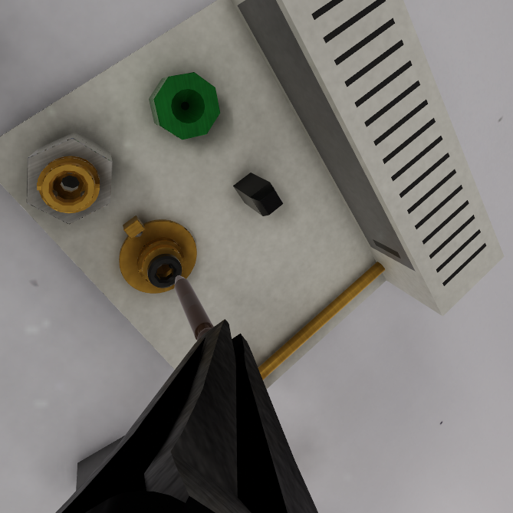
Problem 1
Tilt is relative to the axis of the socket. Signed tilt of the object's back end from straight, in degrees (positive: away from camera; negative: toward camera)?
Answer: -5°
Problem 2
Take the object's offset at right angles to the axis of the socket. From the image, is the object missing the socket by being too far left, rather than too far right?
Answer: No
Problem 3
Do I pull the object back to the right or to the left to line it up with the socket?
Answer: left
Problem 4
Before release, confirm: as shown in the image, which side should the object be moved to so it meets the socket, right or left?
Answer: Left
